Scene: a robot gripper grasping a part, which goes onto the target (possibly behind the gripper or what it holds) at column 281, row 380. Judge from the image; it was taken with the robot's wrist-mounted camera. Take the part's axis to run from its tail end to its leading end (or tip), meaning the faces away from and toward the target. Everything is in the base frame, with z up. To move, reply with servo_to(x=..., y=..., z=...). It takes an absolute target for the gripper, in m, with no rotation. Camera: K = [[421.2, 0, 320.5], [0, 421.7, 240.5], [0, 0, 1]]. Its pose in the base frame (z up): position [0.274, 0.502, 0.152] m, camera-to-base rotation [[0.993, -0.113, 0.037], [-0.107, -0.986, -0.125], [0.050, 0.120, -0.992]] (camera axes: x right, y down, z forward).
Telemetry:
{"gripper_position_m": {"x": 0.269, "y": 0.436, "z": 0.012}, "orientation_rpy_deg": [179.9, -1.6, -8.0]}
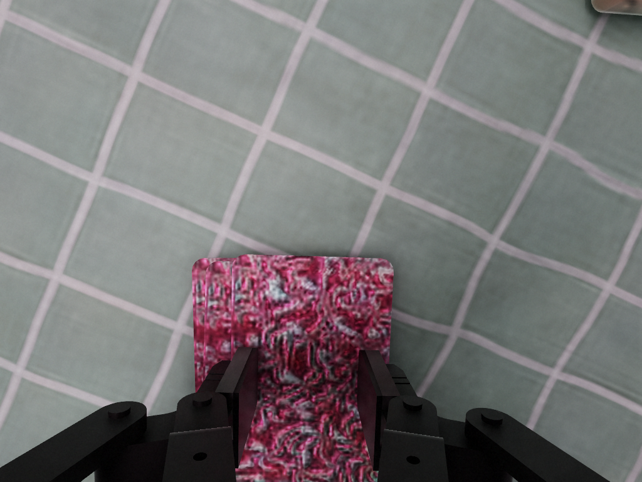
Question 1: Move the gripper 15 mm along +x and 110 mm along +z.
servo_to(x=0.284, y=0.436, z=0.122)
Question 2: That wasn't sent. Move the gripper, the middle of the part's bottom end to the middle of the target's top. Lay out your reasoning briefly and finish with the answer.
Now at {"x": 0.269, "y": 0.436, "z": 0.012}
Move by {"x": 0.000, "y": -0.003, "z": -0.002}
x: 0.269 + 0.000 = 0.269
y: 0.436 - 0.003 = 0.433
z: 0.012 - 0.002 = 0.010
=> servo_to(x=0.269, y=0.433, z=0.010)
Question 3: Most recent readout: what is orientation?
[179.9, -1.6, -8.0]
